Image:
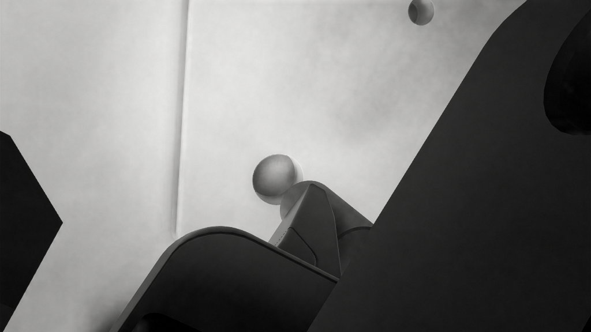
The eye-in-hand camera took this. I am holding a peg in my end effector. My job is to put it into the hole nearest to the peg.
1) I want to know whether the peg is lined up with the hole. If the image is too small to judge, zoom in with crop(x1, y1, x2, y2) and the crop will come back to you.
crop(210, 90, 400, 280)
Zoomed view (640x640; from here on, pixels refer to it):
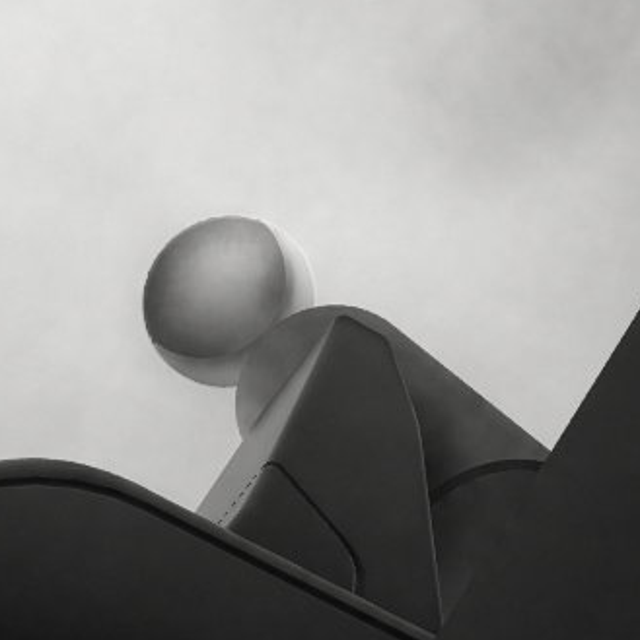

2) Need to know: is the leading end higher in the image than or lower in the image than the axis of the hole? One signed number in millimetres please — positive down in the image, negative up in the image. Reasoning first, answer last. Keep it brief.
Leading end at [329, 398], hole at [229, 301]
Gap along the axis ≈ 33.0 mm
Pushed straight in, it lands at [253, 325]
Its miss has a component of 24.9 px down in the image
Scale that way ≈ 10.08 px/mm
Offset = 24.9 / 10.08 = 2.5 mm
Answer: 2.5

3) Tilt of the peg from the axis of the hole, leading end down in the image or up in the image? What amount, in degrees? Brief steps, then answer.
Leading end at [329, 398]
30 mm back along its center line: [427, 500]
If it were straight, that would be at [427, 492]
The difference has a component of 8.0 px down in the image
At about 14.0 px/mm, that's 8.0 / 14.0 = 0.6 mm
Its rear end leans asin(0.6 / 30) = 1° that way, so its leading end points up in the image
Answer: up, 1 degree

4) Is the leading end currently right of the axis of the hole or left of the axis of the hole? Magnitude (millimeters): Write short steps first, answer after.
Leading end at [329, 398], hole at [229, 301]
Gap along the axis ≈ 33.0 mm
Pushed straight in, it lands at [253, 325]
Its miss has a component of 23.5 px right
Scale that way ≈ 10.11 px/mm
Offset = 23.5 / 10.11 = 2.3 mm
Answer: right, 2.3 mm

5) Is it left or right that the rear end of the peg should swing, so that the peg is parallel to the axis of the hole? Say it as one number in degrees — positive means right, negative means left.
0

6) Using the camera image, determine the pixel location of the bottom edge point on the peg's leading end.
[329, 492]

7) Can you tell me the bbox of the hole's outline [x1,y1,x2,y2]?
[144, 217, 314, 386]

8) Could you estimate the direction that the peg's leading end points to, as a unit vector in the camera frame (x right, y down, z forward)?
[-0.21, -0.17, 0.96]
